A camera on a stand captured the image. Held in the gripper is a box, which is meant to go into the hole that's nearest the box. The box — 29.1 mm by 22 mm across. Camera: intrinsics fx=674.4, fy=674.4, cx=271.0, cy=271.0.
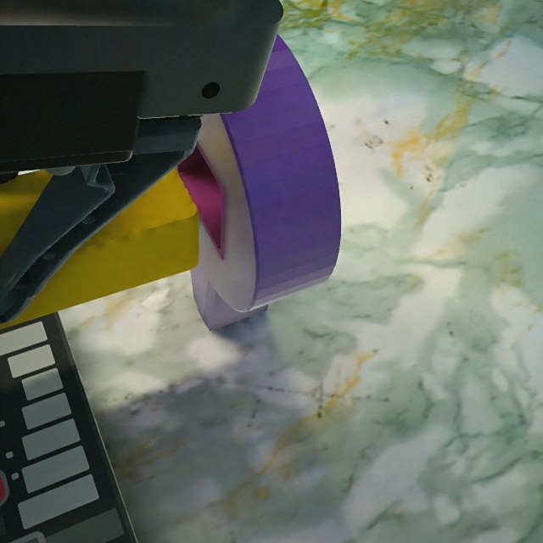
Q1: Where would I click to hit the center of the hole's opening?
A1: (197, 180)
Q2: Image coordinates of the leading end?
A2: (181, 203)
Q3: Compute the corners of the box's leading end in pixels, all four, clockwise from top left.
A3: (161, 138), (201, 213), (201, 268), (164, 195)
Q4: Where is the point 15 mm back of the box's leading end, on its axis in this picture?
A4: (127, 218)
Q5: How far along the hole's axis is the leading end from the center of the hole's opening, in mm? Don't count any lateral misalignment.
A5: 6.1 mm
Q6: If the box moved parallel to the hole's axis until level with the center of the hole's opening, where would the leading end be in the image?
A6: (202, 197)
